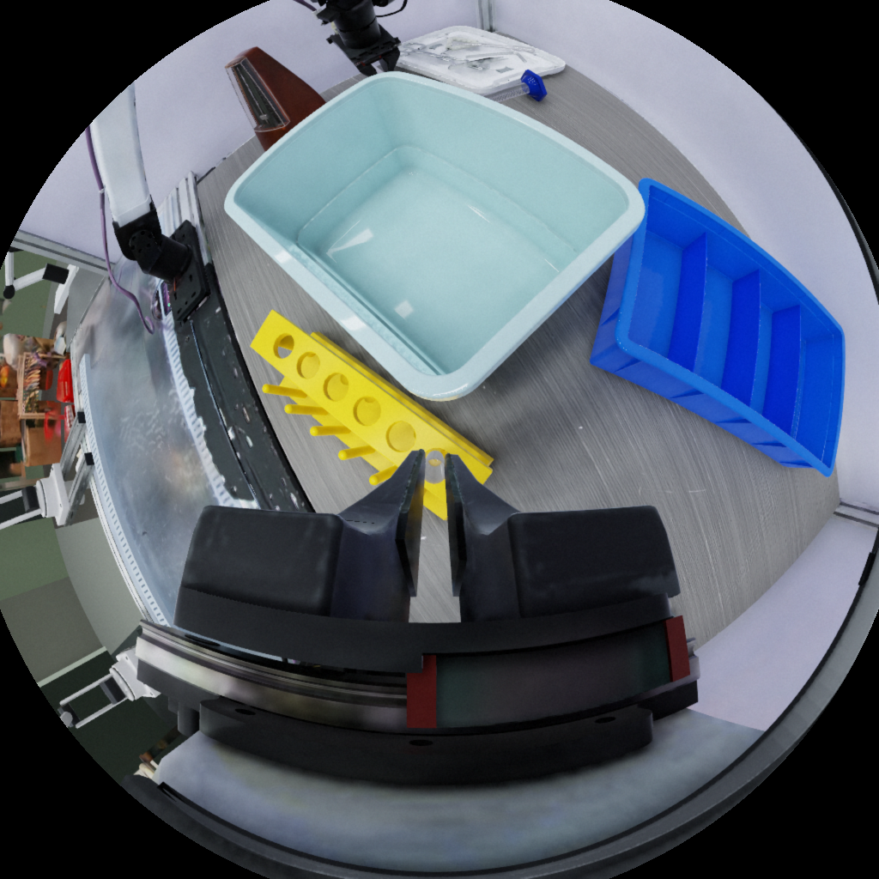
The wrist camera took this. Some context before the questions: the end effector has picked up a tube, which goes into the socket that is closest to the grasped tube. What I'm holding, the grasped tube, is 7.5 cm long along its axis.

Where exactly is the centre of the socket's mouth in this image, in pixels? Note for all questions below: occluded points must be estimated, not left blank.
(436, 463)

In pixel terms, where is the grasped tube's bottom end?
(435, 458)

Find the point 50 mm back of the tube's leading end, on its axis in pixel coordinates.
(434, 465)

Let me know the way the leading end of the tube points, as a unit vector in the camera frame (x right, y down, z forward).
[-0.01, -0.02, 1.00]

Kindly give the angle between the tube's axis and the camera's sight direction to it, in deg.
4°

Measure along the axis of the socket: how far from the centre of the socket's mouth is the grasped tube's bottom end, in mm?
Can't tell exactly from nearly end-on: probably 0 to 11 mm. A side view would settle it.

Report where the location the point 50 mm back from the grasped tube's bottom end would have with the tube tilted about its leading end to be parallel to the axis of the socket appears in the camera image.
(420, 467)

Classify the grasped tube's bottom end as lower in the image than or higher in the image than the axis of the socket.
Higher

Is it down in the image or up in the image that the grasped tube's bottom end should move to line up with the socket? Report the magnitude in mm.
Down, 4.3 mm

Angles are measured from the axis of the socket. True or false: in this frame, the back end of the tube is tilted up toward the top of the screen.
True

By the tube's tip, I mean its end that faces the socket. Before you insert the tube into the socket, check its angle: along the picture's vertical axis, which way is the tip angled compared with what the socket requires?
Down

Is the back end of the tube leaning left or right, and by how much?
Right, 8°

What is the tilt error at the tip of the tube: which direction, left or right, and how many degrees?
Left, 8°
